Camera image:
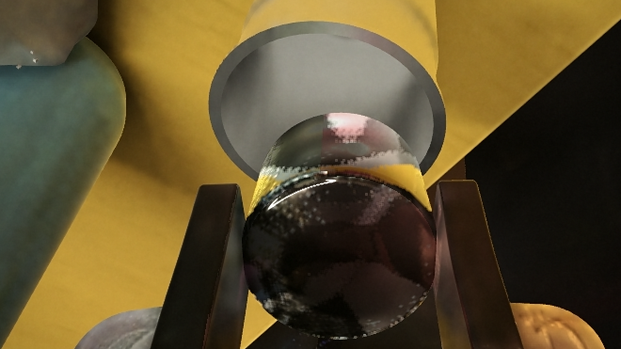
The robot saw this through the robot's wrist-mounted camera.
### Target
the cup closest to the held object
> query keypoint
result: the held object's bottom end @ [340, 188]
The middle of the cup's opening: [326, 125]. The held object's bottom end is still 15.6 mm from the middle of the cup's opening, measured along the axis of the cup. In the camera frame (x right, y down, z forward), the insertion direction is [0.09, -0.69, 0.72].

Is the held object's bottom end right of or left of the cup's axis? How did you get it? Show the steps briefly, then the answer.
Leading end at [340, 188], cup at [326, 125]
Gap along the axis ≈ 15.6 mm
Pushed straight in, it lands at [347, 143]
Its miss has a component of 23.1 px right
Scale that way ≈ 4.06 px/mm
Offset = 23.1 / 4.06 = 5.7 mm
=> Right

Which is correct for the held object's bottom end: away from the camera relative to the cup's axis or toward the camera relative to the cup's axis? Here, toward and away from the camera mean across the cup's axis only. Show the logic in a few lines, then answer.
Leading end at [340, 188], cup at [326, 125]
Gap along the axis ≈ 15.6 mm
Pushed straight in, it lands at [347, 143]
Its miss has a component of 14.4 px away from the camera
Scale that way ≈ 3.04 px/mm
Offset = 14.4 / 3.04 = 4.7 mm
=> Away

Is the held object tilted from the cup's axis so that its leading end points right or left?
Left

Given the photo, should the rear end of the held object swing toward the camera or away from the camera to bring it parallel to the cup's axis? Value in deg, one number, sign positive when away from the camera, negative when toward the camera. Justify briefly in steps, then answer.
If it were straight, the held object would be seen about 47° from end-on
It's seen about 26° from end-on
Its rear end leans 47 - 26 = 21° toward the camera, so its leading end points away from the camera
=> 21
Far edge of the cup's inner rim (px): [316, 196]
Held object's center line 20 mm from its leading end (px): [340, 232]
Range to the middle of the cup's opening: 14.3 cm
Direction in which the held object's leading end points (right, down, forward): [-0.01, -0.40, 0.92]
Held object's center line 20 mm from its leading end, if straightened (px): [330, 258]
